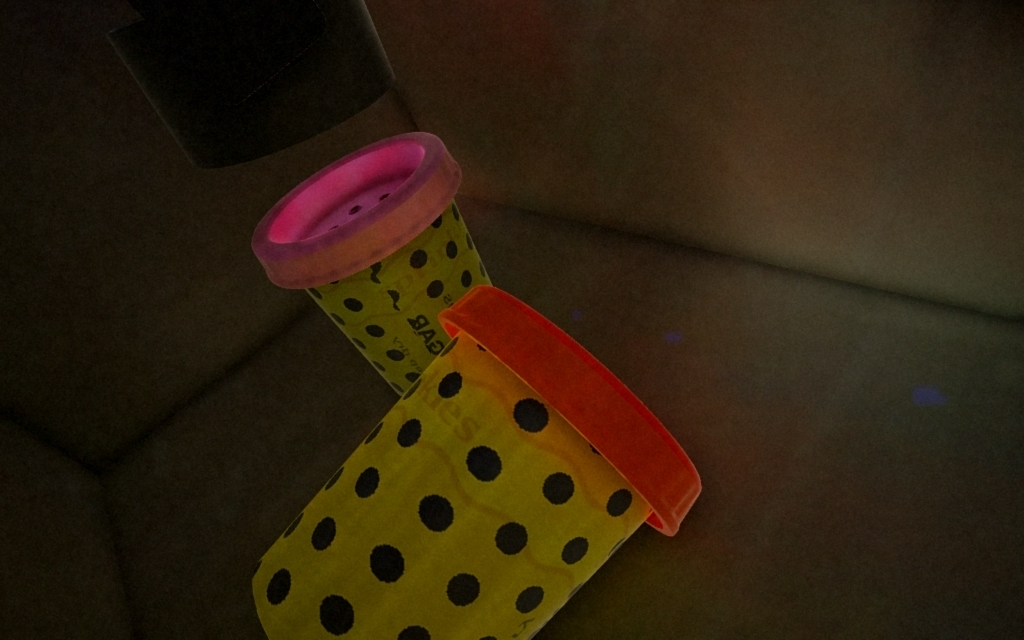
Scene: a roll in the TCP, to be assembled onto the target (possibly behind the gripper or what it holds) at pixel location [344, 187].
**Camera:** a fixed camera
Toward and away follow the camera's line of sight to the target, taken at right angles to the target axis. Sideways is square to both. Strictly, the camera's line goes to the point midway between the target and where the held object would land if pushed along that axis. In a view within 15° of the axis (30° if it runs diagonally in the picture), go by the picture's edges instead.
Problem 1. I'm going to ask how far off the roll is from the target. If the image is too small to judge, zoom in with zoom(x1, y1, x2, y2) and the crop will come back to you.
zoom(130, 0, 520, 390)
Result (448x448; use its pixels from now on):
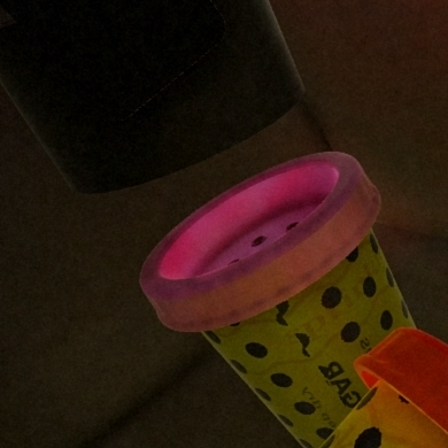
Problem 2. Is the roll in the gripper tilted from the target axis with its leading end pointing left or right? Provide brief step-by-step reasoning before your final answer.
Leading end at (190, 135)
10 mm back along its center line: (162, 81)
If it were straight, that would be at (157, 84)
The difference has a component of 5.3 px right
At about 5.7 px/mm, that's 5.3 / 5.7 = 0.9 mm
Its top leans asin(0.9 / 10) = 5° that way, so its leading end points left
=> left
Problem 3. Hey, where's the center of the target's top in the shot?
(246, 215)
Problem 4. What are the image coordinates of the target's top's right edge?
(351, 152)
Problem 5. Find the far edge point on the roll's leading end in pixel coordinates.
(178, 116)
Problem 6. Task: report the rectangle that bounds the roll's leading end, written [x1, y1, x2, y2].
[72, 84, 306, 196]
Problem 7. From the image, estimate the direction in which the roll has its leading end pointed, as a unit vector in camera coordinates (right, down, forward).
[0.29, 0.76, 0.58]
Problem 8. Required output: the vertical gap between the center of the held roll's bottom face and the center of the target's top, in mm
17.7 mm
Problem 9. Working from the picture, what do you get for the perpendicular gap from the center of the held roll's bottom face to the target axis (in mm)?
0.8 mm
